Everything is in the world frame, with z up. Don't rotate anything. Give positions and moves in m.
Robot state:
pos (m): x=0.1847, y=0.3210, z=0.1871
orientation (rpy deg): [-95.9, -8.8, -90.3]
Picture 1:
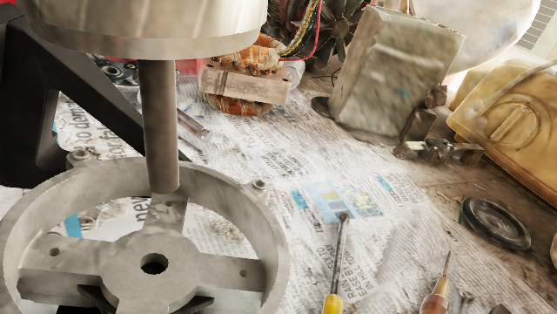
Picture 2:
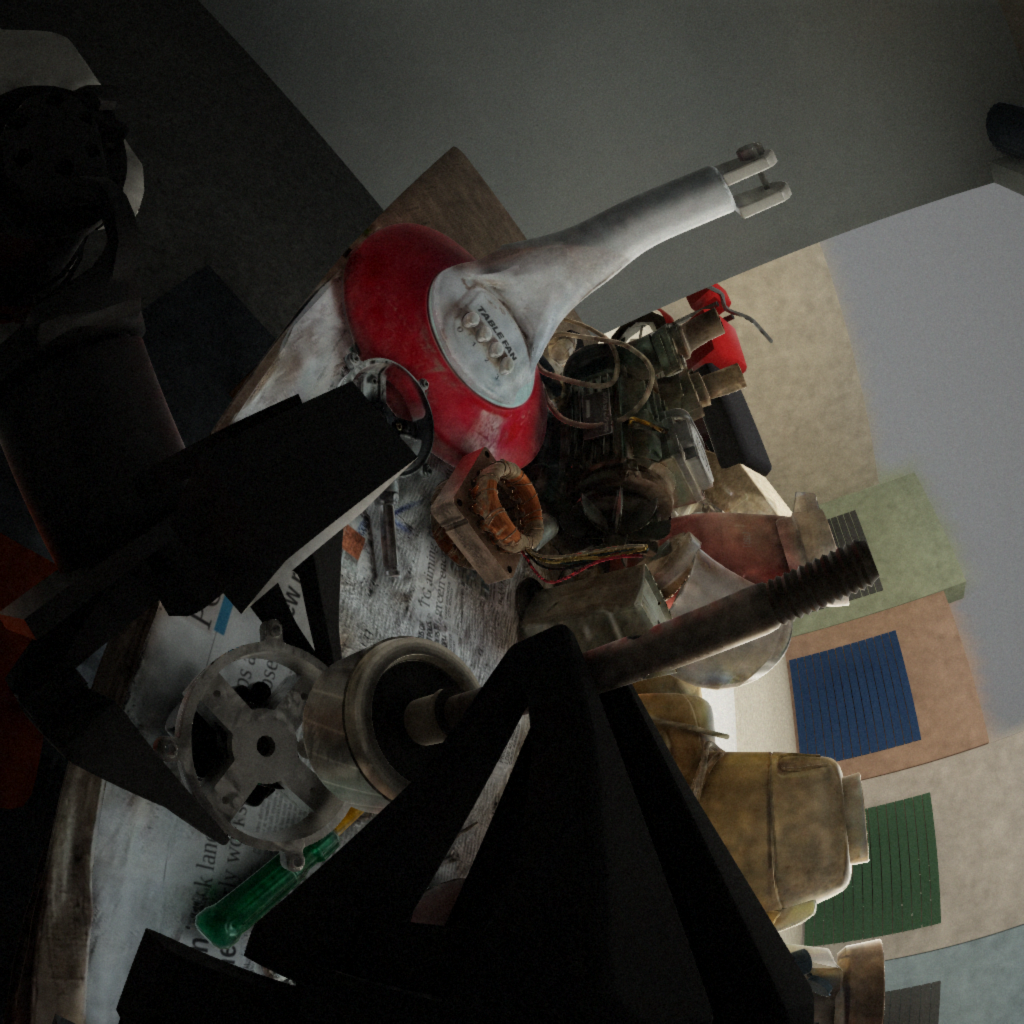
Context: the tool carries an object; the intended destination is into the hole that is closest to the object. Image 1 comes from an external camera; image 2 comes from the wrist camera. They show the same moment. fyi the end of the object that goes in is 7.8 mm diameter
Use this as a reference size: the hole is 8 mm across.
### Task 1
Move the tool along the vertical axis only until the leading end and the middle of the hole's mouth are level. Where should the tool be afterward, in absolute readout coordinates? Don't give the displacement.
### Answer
x=0.1847, y=0.3210, z=0.1566

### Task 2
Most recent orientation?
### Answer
[-95.9, -8.8, -90.3]
